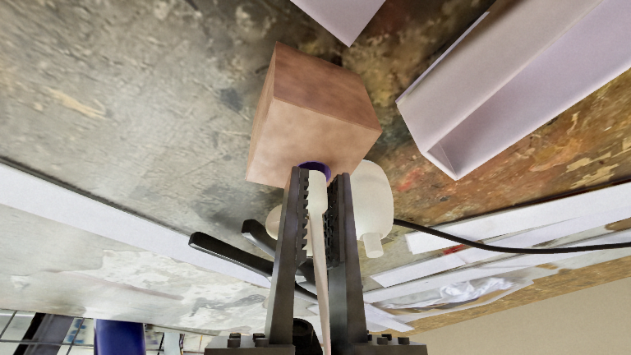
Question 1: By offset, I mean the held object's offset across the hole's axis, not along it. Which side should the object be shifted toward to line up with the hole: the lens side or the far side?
the far side
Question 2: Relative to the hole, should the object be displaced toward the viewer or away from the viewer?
Away from the viewer
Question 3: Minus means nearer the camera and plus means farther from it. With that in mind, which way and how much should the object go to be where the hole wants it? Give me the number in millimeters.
+1.9 mm
